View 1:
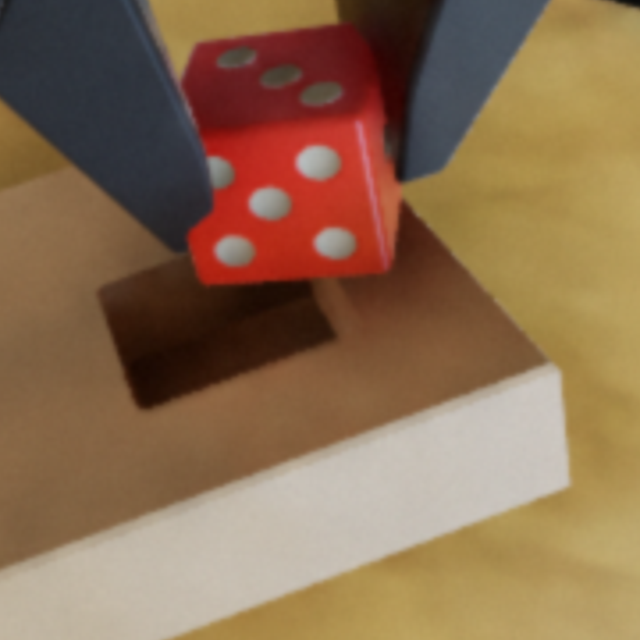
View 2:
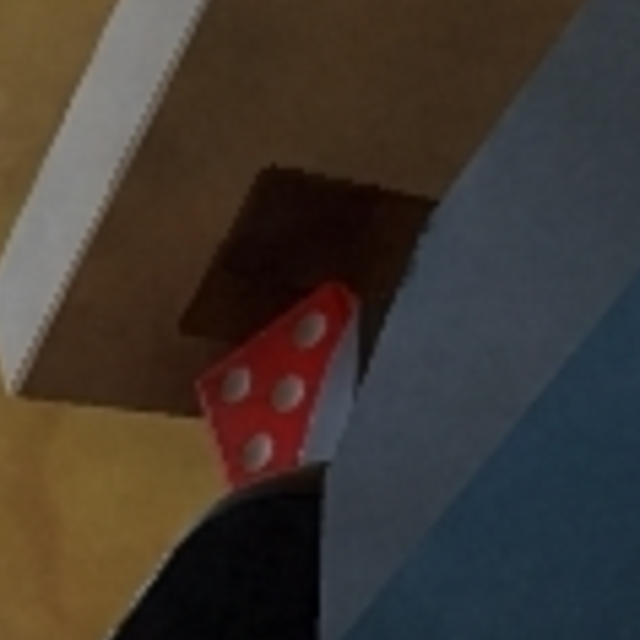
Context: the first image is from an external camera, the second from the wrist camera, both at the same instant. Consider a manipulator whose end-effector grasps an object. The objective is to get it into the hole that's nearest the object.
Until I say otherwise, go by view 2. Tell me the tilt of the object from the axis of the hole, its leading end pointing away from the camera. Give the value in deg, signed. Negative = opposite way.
2
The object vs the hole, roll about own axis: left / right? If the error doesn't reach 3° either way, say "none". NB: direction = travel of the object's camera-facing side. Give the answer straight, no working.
right
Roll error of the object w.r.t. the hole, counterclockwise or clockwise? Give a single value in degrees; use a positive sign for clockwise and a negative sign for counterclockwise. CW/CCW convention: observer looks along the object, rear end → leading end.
26
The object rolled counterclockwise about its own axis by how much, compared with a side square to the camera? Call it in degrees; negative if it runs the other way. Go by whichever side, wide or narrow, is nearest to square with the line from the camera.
26
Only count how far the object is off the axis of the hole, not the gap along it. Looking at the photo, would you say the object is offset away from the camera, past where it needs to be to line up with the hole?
Yes
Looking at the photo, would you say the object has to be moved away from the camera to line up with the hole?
No
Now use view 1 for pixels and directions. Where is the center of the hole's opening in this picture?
(222, 306)
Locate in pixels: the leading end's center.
(305, 227)
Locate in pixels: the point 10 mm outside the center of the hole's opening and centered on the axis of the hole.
(194, 205)
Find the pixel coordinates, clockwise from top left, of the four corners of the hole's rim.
(88, 290), (293, 215), (373, 324), (139, 412)
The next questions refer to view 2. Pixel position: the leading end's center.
(312, 368)
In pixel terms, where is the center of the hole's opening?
(312, 268)
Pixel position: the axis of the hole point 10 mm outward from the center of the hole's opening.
(346, 356)
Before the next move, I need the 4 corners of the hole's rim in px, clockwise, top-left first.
(263, 164), (456, 198), (355, 362), (170, 337)
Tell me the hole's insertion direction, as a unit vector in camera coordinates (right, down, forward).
[-0.27, -0.75, 0.61]
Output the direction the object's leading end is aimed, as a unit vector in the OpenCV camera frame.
[-0.24, -0.74, 0.63]
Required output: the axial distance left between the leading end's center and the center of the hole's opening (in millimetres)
2.0
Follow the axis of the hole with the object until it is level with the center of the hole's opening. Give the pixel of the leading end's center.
(305, 351)
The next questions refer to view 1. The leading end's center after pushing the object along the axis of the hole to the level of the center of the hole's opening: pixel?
(309, 246)
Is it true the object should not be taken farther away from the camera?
Yes
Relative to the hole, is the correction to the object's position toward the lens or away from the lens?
Toward the lens
